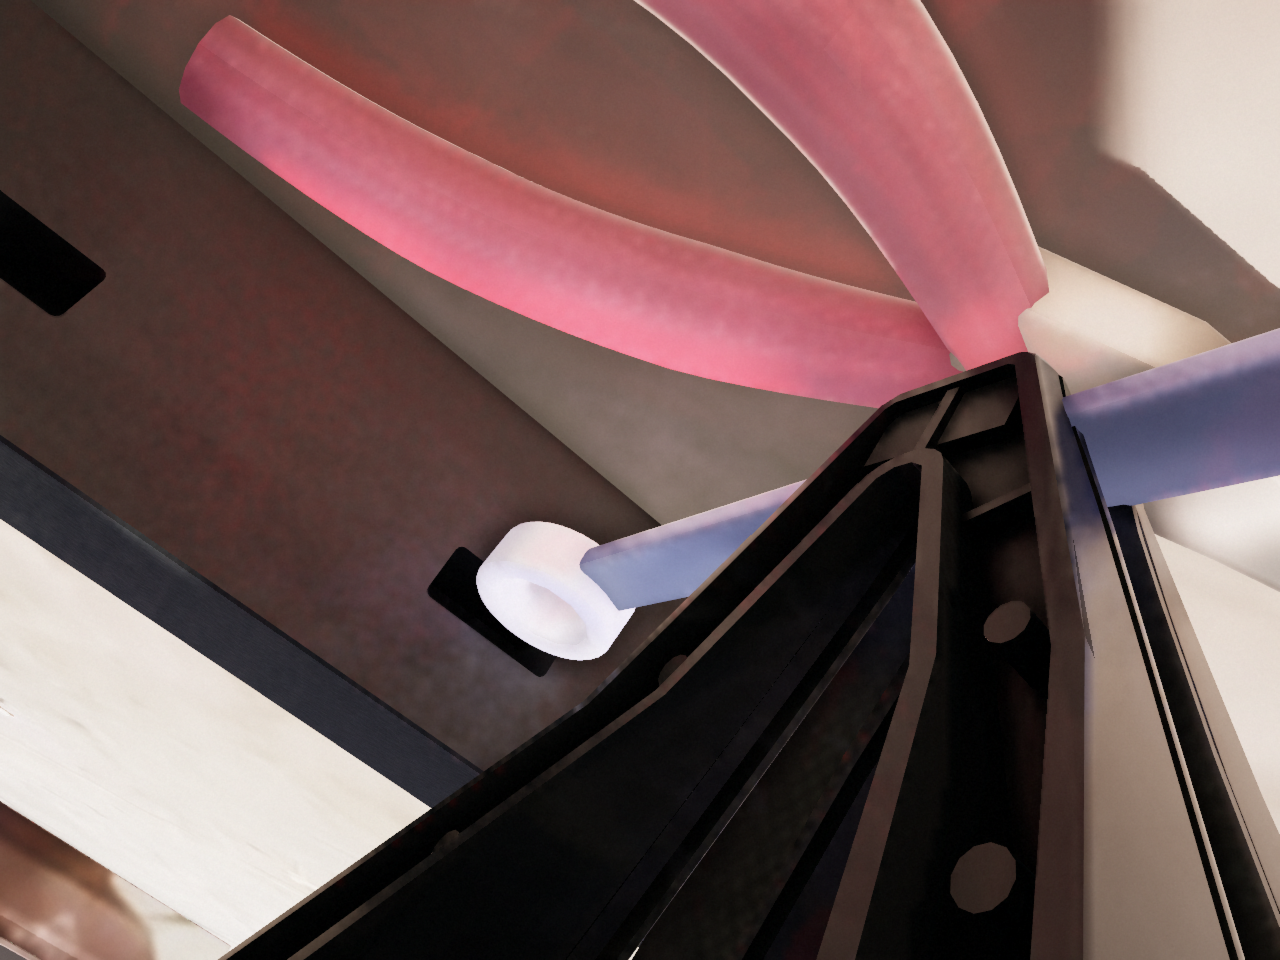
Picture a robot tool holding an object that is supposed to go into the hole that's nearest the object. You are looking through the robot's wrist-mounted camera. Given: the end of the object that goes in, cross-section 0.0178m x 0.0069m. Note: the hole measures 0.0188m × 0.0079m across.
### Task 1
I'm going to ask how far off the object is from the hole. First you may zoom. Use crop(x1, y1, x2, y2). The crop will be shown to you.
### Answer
crop(340, 380, 880, 920)
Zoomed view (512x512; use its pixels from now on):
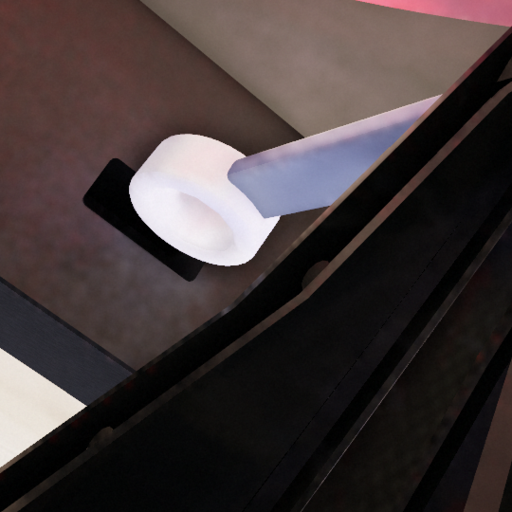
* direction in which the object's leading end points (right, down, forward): [-0.62, 0.23, 0.75]
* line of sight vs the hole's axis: 28°
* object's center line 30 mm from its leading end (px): x=318, y=172
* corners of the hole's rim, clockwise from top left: x=112, y=153, x=220, y=236, x=193, y=285, x=80, y=202
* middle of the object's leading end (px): x=166, y=212
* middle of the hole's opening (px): x=152, y=220
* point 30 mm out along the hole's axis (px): x=276, y=171
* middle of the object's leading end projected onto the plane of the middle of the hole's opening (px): x=153, y=217

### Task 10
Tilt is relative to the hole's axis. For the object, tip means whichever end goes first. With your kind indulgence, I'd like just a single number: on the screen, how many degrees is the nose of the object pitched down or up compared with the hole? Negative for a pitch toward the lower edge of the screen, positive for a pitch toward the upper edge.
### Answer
+4°
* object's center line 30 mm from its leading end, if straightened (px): x=296, y=160

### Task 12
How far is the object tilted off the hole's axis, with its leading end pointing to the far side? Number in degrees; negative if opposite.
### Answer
-4

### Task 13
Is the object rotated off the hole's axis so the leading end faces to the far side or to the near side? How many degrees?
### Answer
near side, 4°

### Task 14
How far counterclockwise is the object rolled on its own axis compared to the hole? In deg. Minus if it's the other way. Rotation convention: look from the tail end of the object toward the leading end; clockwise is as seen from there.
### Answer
-2
